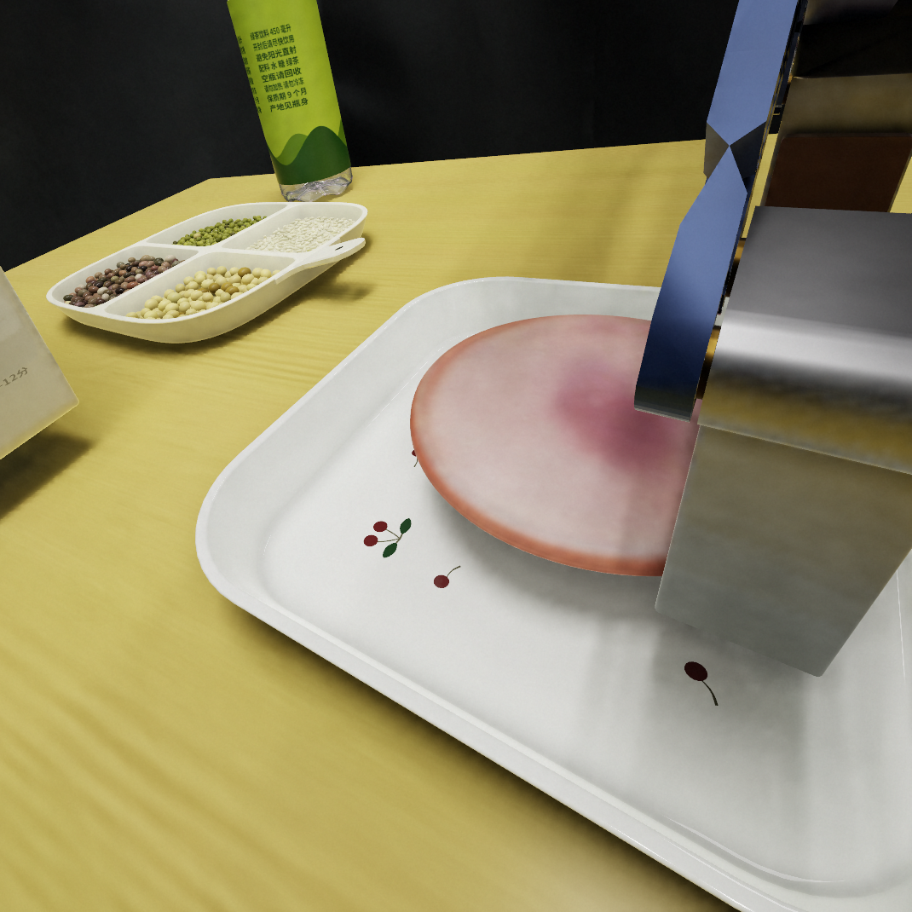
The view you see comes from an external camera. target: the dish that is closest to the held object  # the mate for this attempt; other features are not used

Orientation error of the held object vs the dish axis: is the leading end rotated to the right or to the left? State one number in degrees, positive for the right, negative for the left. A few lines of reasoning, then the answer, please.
Leading end at x=594, y=417
10 mm back along its center line: x=598, y=383
If it were straight, that would be at x=595, y=383
The difference has a component of 3.7 px to the right
At about 4.82 px/mm, that's 3.7 / 4.82 = 0.8 mm
Its top leans asin(0.8 / 10) = 5° that way, so its leading end points to the left
Final answer: -5
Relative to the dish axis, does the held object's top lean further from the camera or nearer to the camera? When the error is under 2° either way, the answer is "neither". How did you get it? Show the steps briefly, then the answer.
Leading end at x=594, y=417
10 mm back along its center line: x=598, y=383
If it were straight, that would be at x=595, y=383
The difference has a component of 0.4 px nearer to the camera
At about 2.59 px/mm, that's 0.4 / 2.59 = 0.2 mm
Its top leans asin(0.2 / 10) = 1° that way, so its leading end points further from the camera
Final answer: neither
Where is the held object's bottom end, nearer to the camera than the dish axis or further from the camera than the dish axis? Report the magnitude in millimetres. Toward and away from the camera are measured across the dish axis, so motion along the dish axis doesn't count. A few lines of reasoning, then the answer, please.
Leading end at x=594, y=417, dish at x=569, y=422
Gap along the axis ≈ 3.4 mm
Pushed straight in, it lands at x=594, y=428
Its miss has a component of 5.6 px nearer to the camera
Scale that way ≈ 2.66 px/mm
Offset = 5.6 / 2.66 = 2.1 mm
Final answer: Nearer, 2.1 mm
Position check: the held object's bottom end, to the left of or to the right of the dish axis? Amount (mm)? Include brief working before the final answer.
Leading end at x=594, y=417, dish at x=569, y=422
Gap along the axis ≈ 3.4 mm
Pushed straight in, it lands at x=594, y=428
Its miss has a component of 24.9 px to the right
Scale that way ≈ 4.46 px/mm
Offset = 24.9 / 4.46 = 5.6 mm
Final answer: Right, 5.6 mm
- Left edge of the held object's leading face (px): x=414, y=401
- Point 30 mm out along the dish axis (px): x=568, y=314
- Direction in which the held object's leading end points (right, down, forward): [0.13, 0.82, 0.56]
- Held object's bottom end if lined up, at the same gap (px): x=569, y=411
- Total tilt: 5°
